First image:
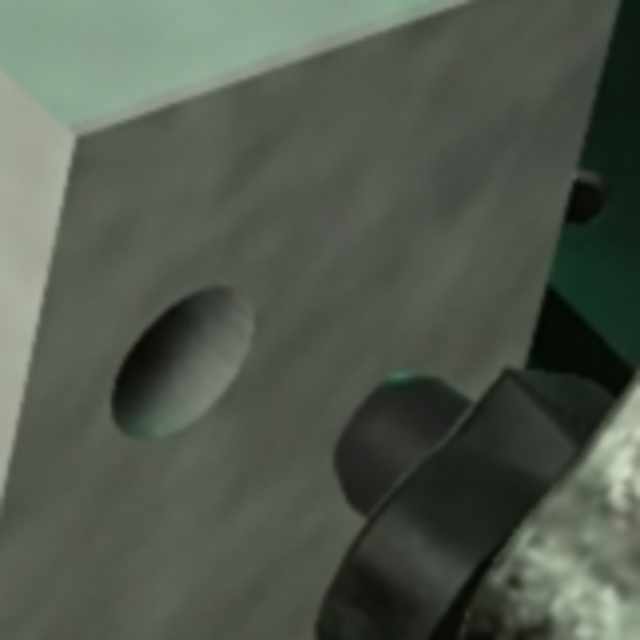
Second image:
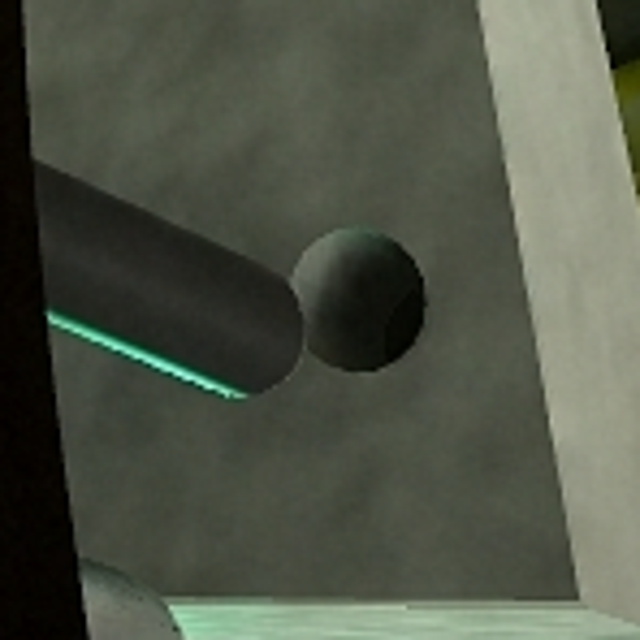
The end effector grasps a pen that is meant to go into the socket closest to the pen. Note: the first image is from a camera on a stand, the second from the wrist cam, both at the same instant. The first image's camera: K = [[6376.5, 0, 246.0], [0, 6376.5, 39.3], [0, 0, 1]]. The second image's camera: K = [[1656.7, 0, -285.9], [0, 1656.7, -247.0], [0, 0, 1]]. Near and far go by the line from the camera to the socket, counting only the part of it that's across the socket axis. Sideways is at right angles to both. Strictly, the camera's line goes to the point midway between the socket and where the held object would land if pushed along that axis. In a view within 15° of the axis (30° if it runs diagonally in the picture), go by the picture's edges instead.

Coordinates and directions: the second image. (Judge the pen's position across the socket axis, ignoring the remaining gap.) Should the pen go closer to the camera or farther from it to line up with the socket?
Farther
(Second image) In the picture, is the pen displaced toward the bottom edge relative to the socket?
Yes
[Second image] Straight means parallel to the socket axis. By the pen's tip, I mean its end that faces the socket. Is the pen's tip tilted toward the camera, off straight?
Yes.
